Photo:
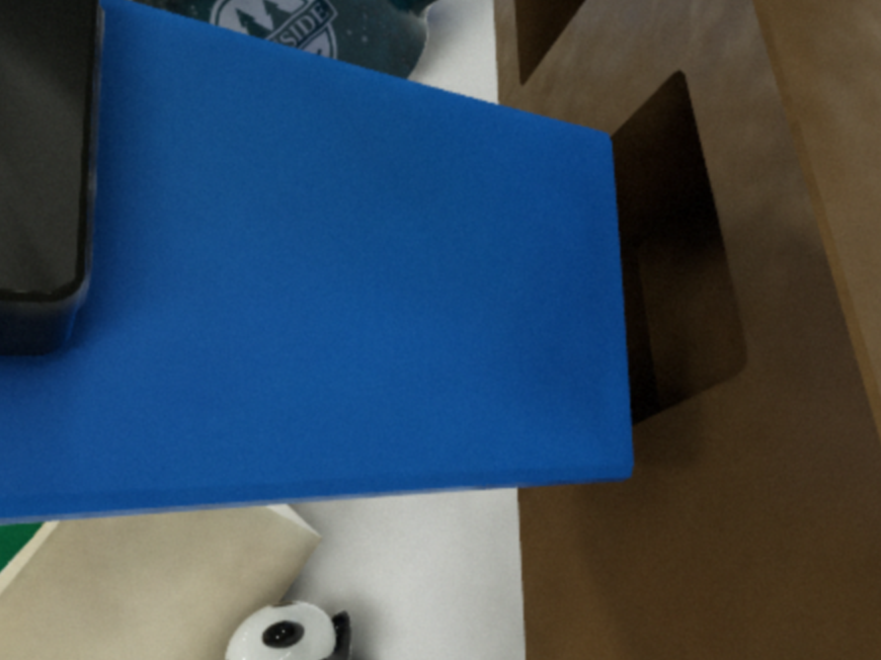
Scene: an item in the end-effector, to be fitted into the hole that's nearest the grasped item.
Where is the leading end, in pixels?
[523, 319]
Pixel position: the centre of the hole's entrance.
[611, 275]
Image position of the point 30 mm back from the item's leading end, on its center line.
[204, 290]
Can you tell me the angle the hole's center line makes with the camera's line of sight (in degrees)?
58°
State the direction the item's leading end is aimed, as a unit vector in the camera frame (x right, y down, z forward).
[0.84, 0.10, 0.53]
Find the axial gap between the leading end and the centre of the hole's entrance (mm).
11.6 mm
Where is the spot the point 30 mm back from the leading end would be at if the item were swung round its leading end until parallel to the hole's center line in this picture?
[202, 262]
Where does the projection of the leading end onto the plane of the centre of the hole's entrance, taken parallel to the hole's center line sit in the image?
[621, 336]
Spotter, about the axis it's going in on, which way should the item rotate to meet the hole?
Counterclockwise
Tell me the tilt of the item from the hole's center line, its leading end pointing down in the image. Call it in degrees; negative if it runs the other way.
-4
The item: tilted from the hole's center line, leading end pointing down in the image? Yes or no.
No
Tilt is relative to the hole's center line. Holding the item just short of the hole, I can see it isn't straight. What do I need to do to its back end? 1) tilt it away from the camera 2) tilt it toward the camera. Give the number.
1
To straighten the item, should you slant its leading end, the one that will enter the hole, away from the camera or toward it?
toward
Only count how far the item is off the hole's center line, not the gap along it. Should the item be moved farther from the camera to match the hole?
Yes
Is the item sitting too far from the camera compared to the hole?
No
